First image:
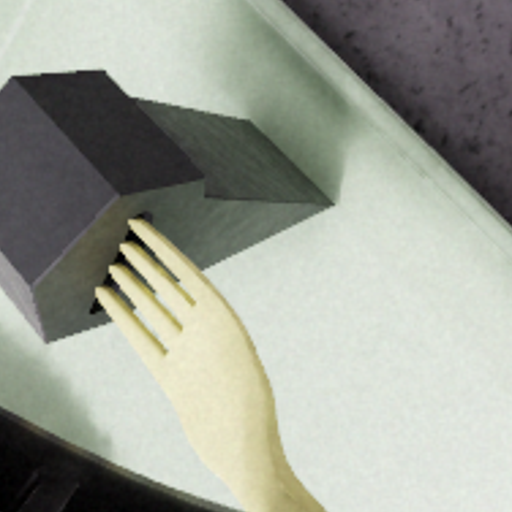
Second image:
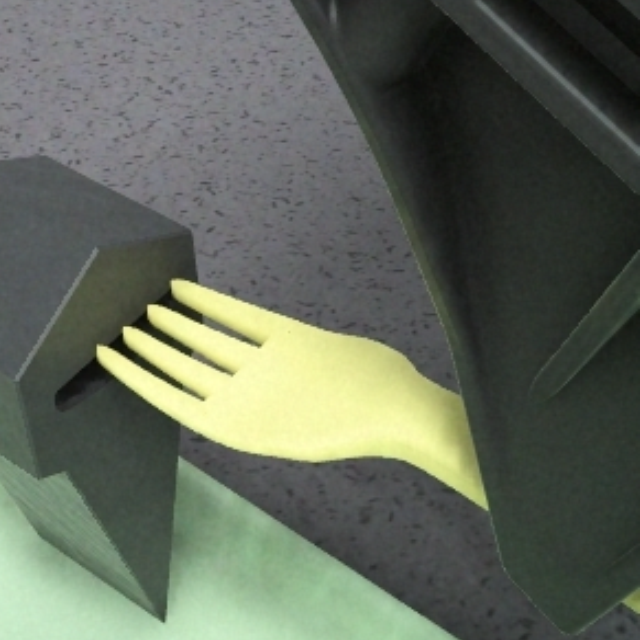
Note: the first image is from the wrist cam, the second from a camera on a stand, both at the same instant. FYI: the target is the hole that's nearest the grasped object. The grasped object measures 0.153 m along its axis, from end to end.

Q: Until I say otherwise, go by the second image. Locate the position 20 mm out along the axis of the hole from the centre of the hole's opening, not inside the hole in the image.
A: (212, 411)
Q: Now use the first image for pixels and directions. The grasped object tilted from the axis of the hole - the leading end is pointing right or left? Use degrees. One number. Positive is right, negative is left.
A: 0
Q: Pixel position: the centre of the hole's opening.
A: (124, 263)
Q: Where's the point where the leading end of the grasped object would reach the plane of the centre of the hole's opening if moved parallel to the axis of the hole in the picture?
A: (115, 252)
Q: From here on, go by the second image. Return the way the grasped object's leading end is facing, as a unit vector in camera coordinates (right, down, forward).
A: [-0.72, -0.40, 0.57]
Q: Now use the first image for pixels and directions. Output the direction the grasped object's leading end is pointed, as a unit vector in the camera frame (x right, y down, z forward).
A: [-0.62, -0.72, 0.33]
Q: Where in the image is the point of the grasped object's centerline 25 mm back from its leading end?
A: (198, 345)
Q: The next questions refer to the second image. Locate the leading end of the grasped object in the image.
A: (136, 319)
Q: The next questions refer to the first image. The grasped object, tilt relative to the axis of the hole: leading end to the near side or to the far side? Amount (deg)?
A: 0°
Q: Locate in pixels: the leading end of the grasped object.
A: (117, 254)
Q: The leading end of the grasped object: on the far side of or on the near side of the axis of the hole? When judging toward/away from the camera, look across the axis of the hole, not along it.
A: near side
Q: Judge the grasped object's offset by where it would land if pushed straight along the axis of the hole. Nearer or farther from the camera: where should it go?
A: farther
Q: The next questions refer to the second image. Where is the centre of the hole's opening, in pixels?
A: (117, 355)
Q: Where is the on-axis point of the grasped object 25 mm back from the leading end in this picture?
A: (258, 388)
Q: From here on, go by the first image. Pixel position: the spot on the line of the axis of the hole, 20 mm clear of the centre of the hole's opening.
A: (186, 334)
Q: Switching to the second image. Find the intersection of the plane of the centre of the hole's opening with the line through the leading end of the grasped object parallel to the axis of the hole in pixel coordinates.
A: (133, 317)
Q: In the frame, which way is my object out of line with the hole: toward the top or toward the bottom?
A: top
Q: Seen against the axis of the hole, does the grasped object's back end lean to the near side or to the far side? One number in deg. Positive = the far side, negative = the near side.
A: 0
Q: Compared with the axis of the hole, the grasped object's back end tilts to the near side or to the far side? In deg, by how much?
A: 0°
